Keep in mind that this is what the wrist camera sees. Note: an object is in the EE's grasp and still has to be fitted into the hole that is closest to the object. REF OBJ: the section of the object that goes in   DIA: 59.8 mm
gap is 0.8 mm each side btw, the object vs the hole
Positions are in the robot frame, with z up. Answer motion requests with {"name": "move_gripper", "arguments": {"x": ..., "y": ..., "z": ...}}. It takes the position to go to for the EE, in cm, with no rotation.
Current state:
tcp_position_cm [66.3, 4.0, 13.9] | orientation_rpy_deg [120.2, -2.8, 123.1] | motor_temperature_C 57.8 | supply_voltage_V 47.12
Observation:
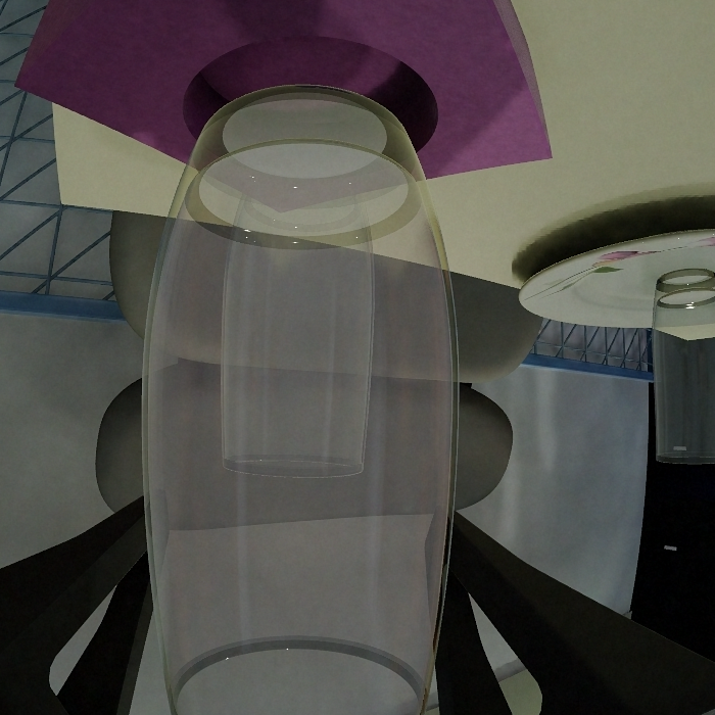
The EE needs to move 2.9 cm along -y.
{"name": "move_gripper", "arguments": {"x": 66.3, "y": 1.1, "z": 13.9}}
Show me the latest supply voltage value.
47.12 V
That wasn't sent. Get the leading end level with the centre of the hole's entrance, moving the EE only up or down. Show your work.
Now at [66.3, 4.0, 13.9]
Move by [0.0, 0.0, -0.3]
x: 66.3 + 0.0 = 66.3
y: 4.0 + 0.0 = 4.0
z: 13.9 - 0.3 = 13.6
Answer: {"name": "move_gripper", "arguments": {"x": 66.3, "y": 4.0, "z": 13.6}}
